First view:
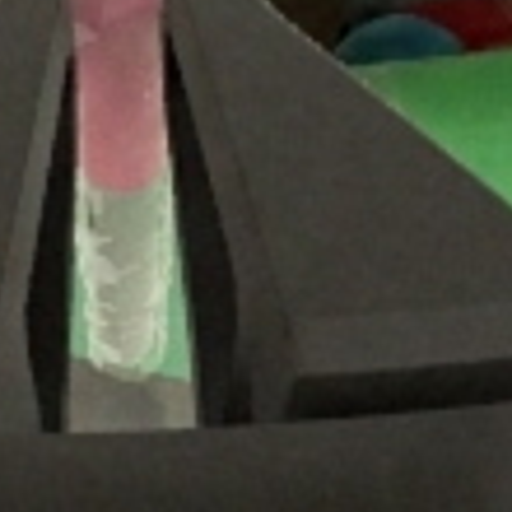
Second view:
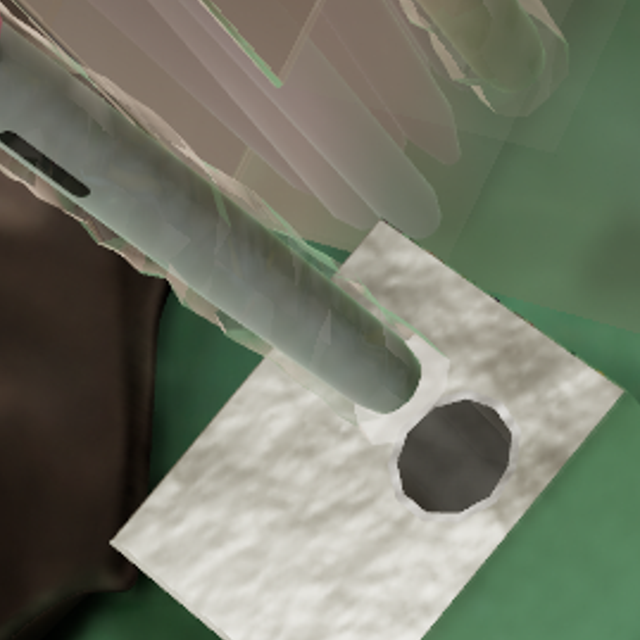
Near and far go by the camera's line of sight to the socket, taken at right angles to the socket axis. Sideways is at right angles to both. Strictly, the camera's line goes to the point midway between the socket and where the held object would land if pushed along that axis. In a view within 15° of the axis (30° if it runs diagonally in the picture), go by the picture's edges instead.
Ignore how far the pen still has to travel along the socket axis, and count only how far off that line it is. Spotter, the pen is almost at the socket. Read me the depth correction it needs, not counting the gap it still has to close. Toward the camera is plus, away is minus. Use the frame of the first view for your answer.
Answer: +3 mm

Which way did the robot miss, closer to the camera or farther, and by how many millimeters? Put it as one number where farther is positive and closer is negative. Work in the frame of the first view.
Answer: +3 mm

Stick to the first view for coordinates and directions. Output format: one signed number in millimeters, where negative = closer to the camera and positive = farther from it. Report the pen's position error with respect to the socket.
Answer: 3

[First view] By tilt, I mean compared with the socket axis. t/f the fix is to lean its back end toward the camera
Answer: false

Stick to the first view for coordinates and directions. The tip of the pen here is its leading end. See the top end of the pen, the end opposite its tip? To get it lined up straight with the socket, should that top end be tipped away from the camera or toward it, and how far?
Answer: Away from the camera, 17 degrees.
